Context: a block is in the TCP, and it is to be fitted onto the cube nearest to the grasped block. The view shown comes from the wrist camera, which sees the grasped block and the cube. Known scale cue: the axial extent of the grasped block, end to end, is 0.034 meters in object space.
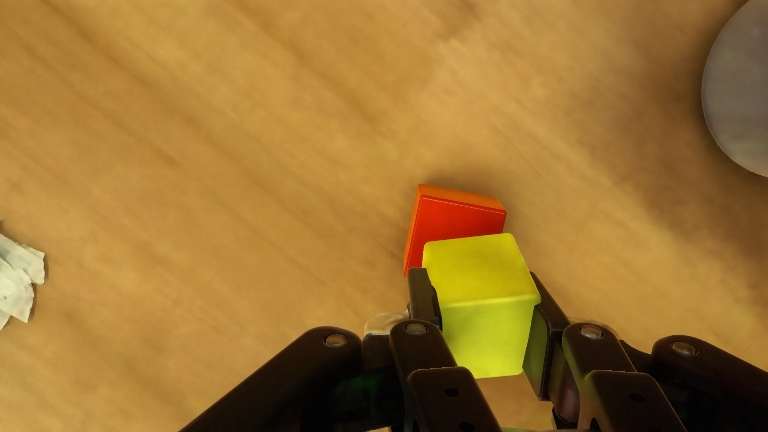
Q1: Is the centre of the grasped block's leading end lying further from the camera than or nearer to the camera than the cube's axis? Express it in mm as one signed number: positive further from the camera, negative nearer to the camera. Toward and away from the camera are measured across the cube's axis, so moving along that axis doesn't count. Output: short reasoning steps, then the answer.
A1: Leading end at [463, 272], cube at [454, 245]
Gap along the axis ≈ 22.2 mm
Pushed straight on, it lands at [457, 254]
Its miss has a component of 9.1 px further from the camera
Scale that way ≈ 2.58 px/mm
Offset = 9.1 / 2.58 = 3.5 mm
Final answer: 3.5

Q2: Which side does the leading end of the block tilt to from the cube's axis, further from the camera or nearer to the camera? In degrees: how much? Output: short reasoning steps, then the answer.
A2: Leading end at [463, 272]
30 mm back along its center line: [478, 332]
If it were straight, that would be at [475, 306]
The difference has a component of 27.4 px further from the camera
At about 3.34 px/mm, that's 27.4 / 3.34 = 8.2 mm
Its back end leans asin(8.2 / 30) = 16° that way, so its leading end points nearer to the camera
Final answer: Nearer, 16°

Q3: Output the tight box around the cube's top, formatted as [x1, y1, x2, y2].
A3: [403, 195, 508, 293]

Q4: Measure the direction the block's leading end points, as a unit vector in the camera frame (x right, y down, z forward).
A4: [-0.01, -0.47, 0.88]
